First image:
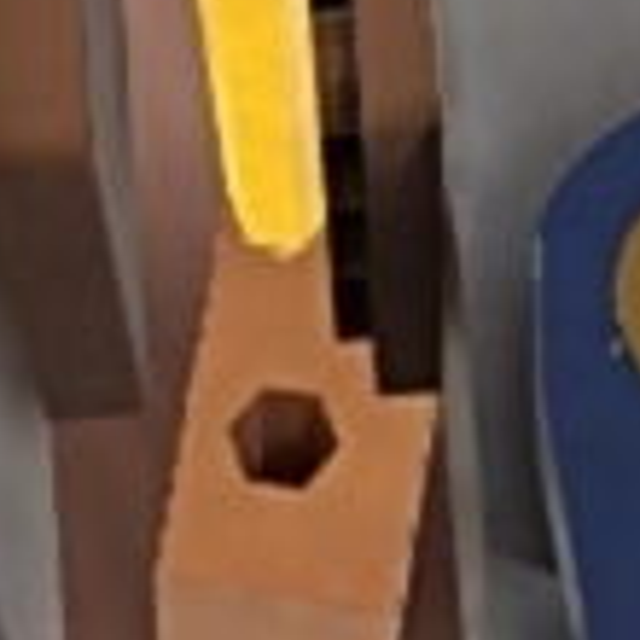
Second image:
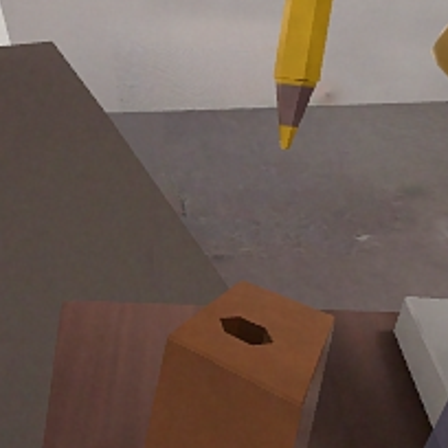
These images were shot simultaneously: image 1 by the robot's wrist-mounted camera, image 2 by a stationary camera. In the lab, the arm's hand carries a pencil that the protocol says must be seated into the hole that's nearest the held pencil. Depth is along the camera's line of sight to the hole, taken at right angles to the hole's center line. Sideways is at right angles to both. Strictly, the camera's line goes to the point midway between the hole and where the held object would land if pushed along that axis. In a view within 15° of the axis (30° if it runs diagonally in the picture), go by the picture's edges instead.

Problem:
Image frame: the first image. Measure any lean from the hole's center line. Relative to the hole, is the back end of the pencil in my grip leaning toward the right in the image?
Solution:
No

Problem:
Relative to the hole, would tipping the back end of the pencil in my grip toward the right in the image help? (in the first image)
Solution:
Yes

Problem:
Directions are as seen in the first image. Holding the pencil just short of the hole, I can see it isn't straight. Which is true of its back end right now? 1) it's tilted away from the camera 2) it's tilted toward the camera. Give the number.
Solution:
2

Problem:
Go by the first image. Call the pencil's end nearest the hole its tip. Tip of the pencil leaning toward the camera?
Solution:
No

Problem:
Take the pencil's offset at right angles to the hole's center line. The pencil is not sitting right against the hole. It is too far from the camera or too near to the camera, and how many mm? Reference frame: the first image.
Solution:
Too far from the camera, by 3.3 mm.
